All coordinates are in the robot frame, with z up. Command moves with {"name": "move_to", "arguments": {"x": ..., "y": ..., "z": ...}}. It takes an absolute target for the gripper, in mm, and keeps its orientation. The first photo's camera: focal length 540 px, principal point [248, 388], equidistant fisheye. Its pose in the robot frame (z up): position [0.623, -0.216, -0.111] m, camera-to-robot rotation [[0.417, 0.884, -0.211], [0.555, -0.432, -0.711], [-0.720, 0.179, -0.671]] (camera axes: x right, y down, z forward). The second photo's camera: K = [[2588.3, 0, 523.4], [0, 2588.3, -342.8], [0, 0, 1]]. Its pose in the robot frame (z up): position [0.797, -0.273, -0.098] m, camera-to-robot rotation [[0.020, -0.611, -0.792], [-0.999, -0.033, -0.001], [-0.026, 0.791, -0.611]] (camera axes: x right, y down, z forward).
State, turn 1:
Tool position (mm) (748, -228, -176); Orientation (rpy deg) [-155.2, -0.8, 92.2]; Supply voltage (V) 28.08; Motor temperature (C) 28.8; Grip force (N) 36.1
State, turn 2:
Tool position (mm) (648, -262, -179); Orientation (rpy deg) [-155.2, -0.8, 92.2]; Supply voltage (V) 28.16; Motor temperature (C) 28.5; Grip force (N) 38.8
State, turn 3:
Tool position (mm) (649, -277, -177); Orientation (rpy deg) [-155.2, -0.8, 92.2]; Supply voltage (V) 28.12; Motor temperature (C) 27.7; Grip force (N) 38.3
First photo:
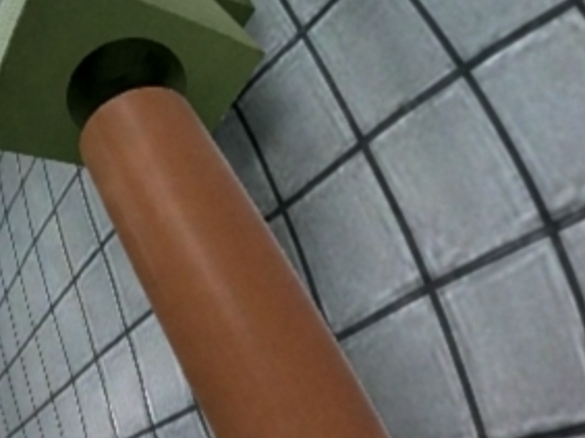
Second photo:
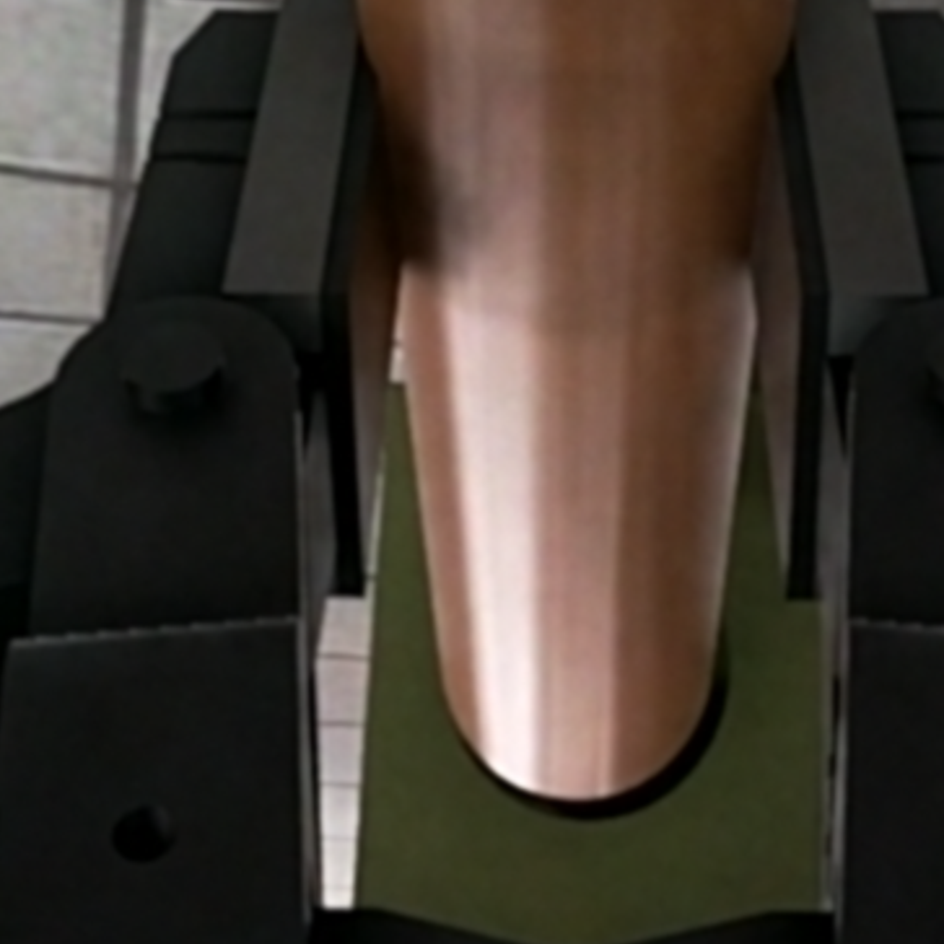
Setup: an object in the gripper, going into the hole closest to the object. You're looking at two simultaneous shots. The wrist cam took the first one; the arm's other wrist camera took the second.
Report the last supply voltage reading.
28.12 V

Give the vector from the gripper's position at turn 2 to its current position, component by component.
(1, -15, 2)

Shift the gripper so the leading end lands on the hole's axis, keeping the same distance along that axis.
{"name": "move_to", "arguments": {"x": 649, "y": -276, "z": -178}}
